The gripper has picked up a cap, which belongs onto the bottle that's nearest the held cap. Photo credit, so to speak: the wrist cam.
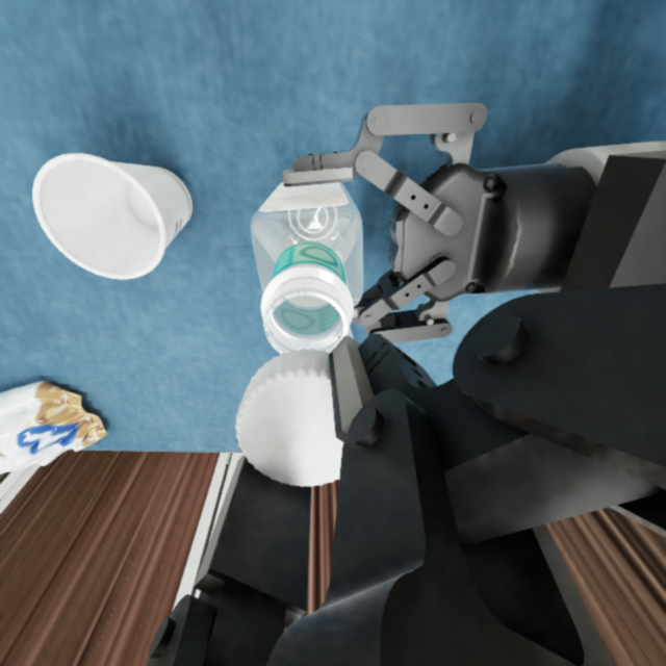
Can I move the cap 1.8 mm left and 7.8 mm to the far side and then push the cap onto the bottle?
No. That move goes the wrong way. Swing the cap's tail end 13° to the far side, pivoting on its leading end. Move the cap 1.8 mm left and 7.8 mm to the near side. Then slide it straight on.
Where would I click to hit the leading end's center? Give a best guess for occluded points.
[308, 404]
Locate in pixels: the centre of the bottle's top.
[306, 329]
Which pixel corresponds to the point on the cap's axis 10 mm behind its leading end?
[306, 425]
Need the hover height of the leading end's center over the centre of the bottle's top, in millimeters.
30.0 mm
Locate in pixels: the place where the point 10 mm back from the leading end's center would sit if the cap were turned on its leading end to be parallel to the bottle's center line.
[307, 432]
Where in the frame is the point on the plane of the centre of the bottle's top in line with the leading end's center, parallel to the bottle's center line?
[310, 347]
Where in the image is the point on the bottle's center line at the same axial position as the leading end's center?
[302, 384]
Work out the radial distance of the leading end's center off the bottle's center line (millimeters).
8.0 mm
